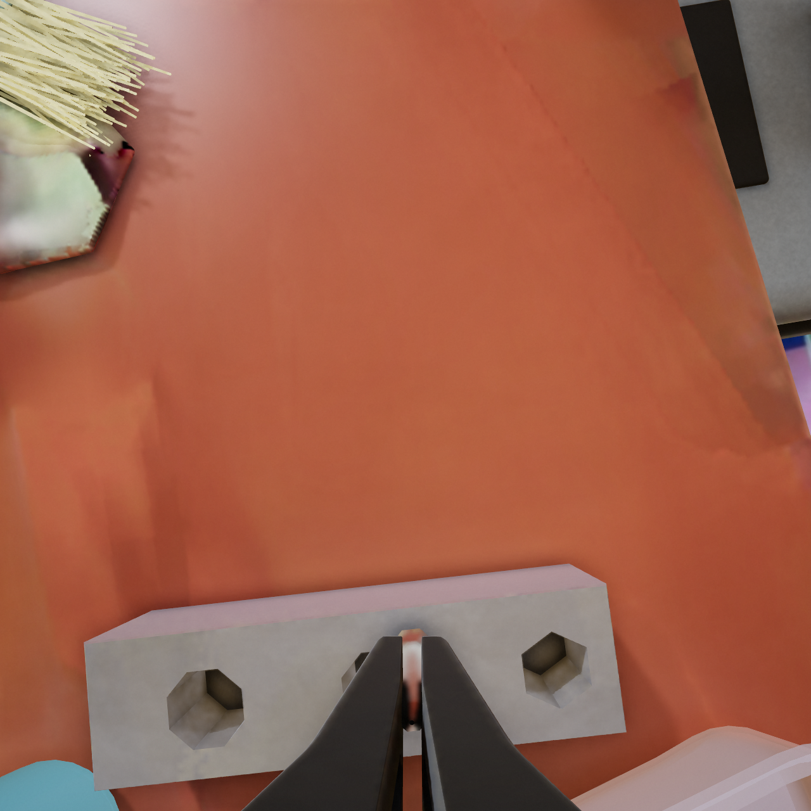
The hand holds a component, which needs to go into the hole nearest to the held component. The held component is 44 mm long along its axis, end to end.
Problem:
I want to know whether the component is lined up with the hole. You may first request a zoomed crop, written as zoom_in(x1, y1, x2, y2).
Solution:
zoom_in(270, 510, 530, 770)
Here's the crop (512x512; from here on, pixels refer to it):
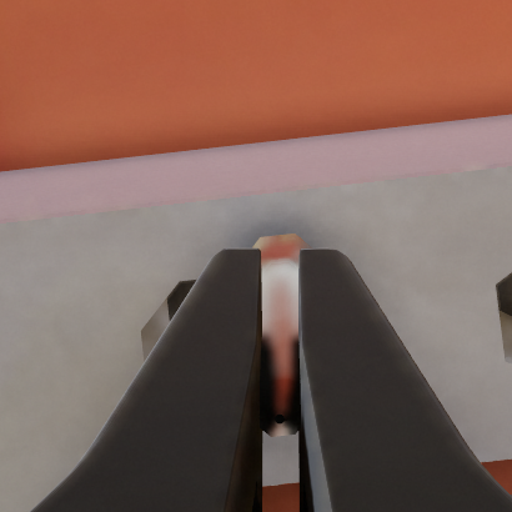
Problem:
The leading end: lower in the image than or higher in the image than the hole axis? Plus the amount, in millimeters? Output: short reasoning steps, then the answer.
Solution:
Leading end at (282, 276), hole at (218, 354)
Gap along the axis ≈ 2.0 mm
Pushed straight in, it lands at (282, 271)
Its miss has a component of 82.8 px toward the top of the picture
Scale that way ≈ 11.5 px/mm
Offset = 82.8 / 11.5 = 7.2 mm
Answer: Higher, 7.2 mm
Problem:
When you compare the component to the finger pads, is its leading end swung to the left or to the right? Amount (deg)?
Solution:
0°
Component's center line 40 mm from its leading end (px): (280, 400)
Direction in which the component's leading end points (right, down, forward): [0.01, 0.10, 0.99]
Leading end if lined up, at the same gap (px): (217, 359)
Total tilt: 1°
